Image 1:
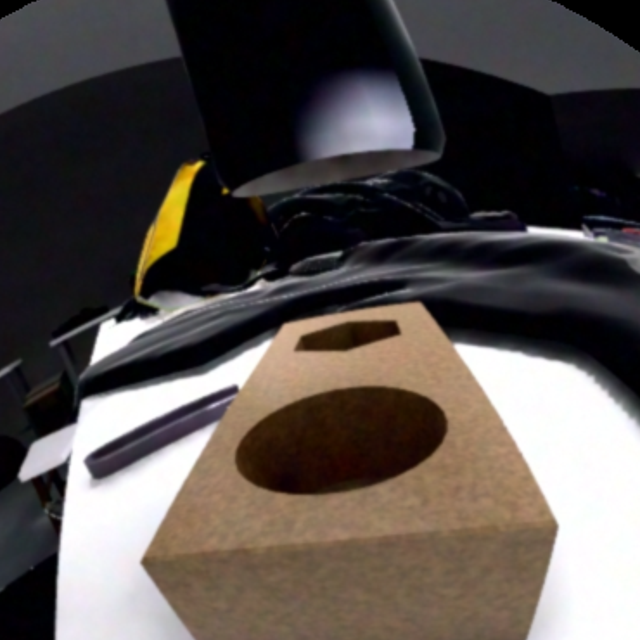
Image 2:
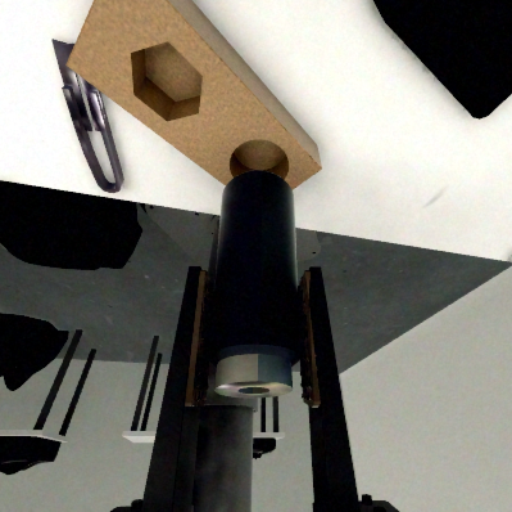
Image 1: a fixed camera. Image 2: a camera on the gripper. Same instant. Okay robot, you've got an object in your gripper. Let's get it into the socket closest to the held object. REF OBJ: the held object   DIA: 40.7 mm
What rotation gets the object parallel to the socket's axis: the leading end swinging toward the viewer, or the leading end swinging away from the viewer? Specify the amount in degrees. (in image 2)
1° away

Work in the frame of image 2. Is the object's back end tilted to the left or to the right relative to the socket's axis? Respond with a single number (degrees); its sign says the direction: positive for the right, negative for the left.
0

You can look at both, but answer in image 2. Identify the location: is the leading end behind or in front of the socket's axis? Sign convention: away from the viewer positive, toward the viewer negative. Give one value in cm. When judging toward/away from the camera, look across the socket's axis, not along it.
-1.38

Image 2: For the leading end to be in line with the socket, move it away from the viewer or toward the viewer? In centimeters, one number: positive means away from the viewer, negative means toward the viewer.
1.38
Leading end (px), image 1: (335, 171)
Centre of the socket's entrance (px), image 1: (338, 429)
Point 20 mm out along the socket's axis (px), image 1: (315, 333)
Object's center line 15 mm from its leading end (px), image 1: (314, 102)
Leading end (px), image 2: (258, 197)
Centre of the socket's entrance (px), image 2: (259, 167)
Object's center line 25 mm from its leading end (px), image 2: (258, 230)
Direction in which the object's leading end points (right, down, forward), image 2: [-0.02, -0.80, 0.60]
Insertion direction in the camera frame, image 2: [-0.01, -0.79, 0.61]
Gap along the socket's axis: 4.90 cm
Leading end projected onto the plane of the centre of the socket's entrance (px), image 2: (259, 149)
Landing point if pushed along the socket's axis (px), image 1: (384, 402)

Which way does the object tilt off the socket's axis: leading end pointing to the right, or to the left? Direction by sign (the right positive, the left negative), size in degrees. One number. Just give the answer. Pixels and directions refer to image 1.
0
